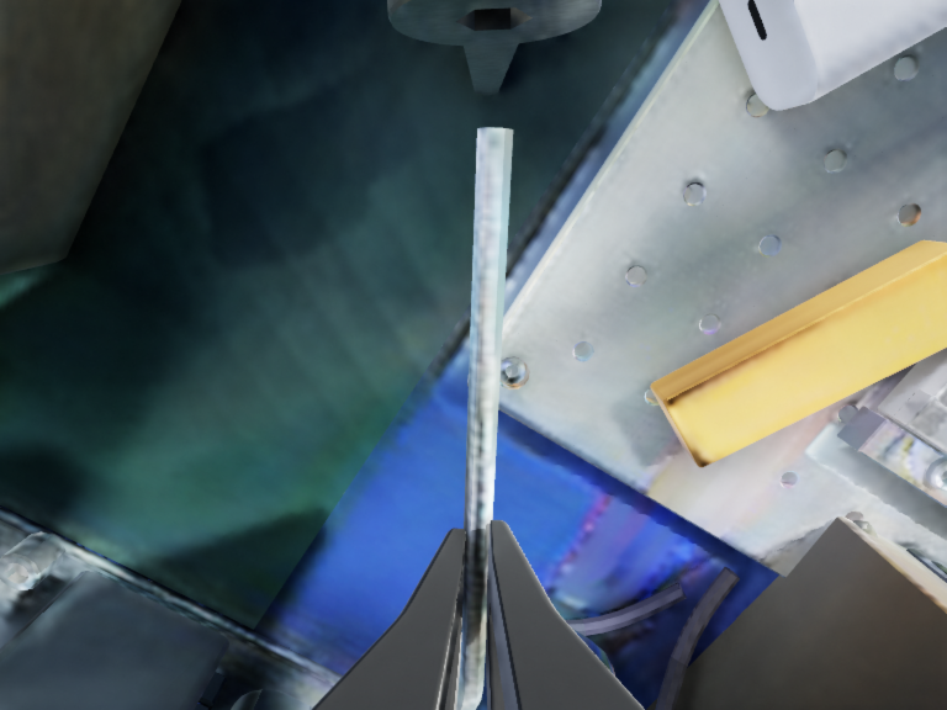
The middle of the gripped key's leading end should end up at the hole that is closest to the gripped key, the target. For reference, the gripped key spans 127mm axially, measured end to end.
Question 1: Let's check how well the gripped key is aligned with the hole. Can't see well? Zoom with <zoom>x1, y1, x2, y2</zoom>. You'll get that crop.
<zoom>330, 0, 700, 370</zoom>
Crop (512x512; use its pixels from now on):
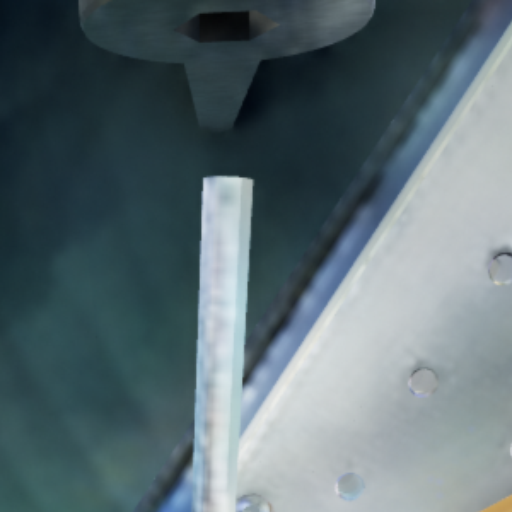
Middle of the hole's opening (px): (226, 27)
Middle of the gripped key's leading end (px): (228, 178)
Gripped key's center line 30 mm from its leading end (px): (216, 437)
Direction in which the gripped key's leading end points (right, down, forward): [0.04, -0.95, -0.32]
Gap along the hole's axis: 15 mm
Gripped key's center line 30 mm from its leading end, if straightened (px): (234, 439)
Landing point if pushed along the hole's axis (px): (224, 28)
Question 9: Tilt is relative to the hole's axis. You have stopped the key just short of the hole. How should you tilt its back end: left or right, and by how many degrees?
Right, 4°
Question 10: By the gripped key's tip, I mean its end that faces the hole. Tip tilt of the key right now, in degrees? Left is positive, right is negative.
-4°
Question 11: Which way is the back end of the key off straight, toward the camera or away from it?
Away from the camera, by 2°.
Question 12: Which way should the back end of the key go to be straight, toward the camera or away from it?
Toward the camera, by 2°.
